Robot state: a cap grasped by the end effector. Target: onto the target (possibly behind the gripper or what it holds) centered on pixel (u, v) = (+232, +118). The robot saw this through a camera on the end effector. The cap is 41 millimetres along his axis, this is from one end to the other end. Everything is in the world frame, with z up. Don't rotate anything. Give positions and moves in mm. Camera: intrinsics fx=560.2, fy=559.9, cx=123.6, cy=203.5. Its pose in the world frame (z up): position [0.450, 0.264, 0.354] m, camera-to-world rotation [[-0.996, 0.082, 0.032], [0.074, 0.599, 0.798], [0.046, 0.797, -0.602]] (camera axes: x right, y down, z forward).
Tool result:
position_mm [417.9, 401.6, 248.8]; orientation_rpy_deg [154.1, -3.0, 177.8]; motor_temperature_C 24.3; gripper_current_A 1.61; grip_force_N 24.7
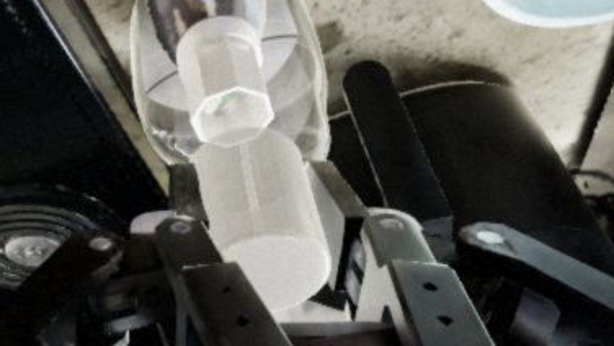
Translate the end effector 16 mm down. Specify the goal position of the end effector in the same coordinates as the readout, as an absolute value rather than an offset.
[417.9, 401.6, 232.8]
